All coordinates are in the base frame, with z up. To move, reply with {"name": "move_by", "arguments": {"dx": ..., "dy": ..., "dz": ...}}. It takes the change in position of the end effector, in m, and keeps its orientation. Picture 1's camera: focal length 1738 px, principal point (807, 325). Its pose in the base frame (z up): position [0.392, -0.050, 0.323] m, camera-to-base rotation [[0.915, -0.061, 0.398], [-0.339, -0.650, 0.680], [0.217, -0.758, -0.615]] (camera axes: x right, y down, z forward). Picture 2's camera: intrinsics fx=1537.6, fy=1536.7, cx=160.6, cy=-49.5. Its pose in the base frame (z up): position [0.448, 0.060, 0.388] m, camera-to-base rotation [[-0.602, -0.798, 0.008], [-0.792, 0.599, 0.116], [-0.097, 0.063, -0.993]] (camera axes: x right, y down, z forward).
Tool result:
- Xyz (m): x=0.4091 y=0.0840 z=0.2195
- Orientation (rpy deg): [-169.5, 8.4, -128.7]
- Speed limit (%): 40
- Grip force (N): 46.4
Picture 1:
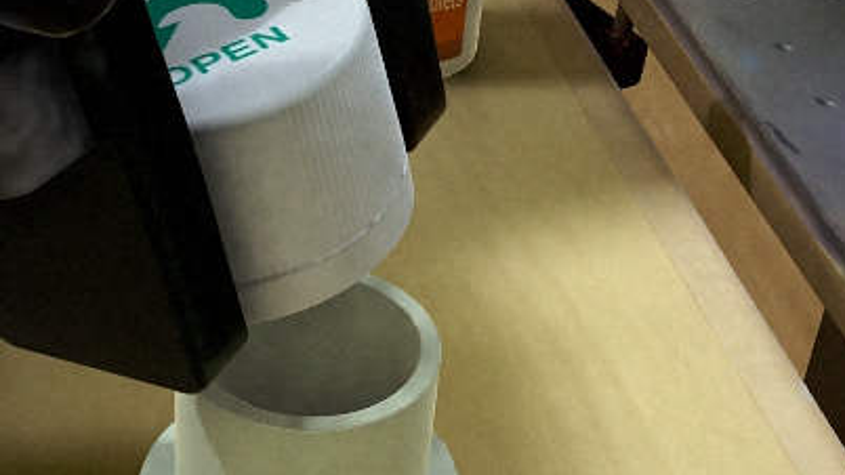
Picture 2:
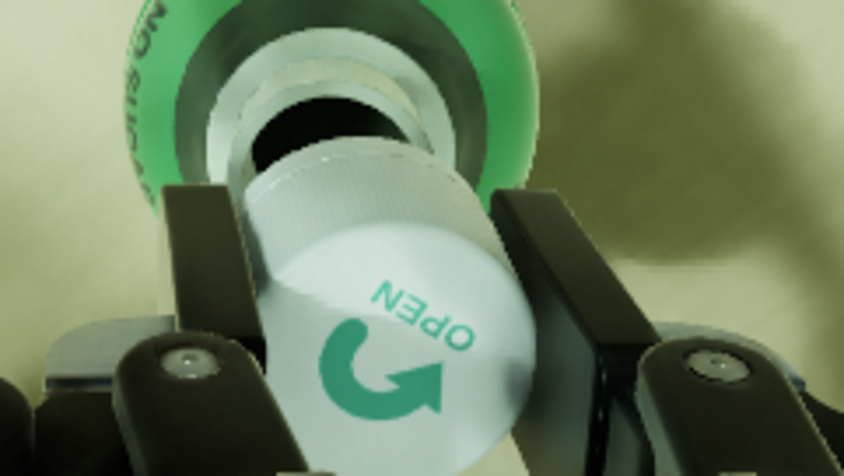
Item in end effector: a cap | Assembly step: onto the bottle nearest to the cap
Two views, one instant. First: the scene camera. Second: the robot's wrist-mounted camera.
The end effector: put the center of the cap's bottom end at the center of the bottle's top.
{"name": "move_by", "arguments": {"dx": 0.0061, "dy": -0.0018, "dz": -0.0143}}
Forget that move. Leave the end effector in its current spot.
{"name": "move_by", "arguments": {"dx": 0.0000, "dy": 0.0000, "dz": 0.0000}}
